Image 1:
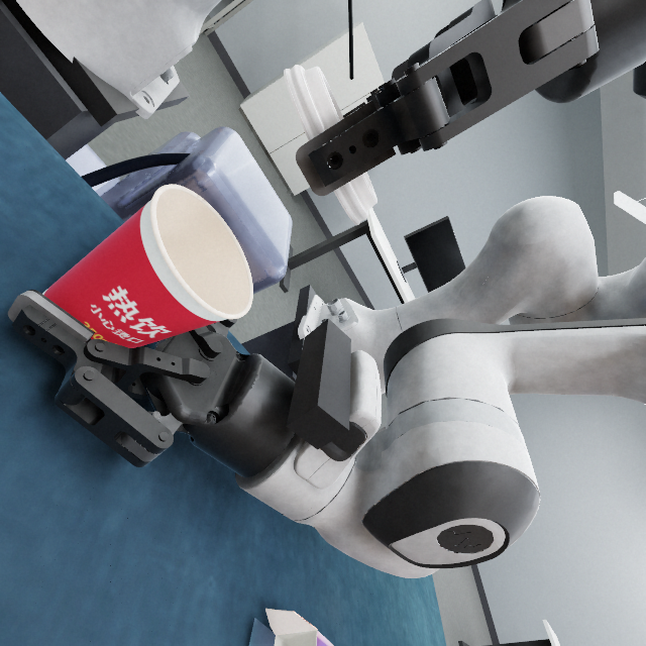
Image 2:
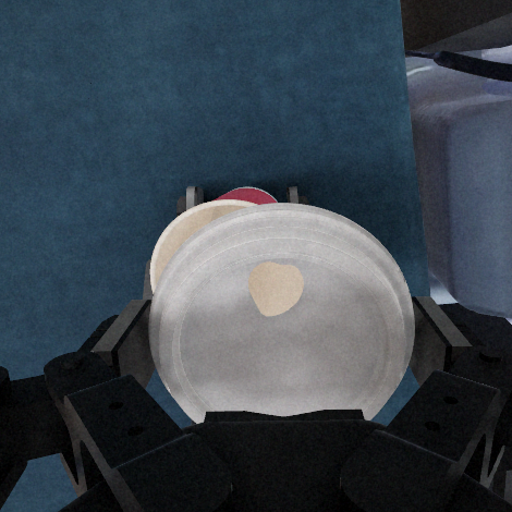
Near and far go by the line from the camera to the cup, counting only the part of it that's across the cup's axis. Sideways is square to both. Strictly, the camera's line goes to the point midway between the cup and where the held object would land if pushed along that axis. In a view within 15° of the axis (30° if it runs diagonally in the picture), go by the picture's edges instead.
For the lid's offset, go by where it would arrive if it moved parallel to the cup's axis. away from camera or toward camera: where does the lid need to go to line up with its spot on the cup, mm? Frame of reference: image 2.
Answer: away from camera, 17 mm
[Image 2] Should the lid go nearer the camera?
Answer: No
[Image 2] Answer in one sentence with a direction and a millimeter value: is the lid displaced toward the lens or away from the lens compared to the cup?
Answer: It is displaced 17 mm toward the lens.
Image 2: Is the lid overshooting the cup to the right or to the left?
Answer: right
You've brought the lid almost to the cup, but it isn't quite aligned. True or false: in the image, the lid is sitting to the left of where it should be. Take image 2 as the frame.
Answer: False
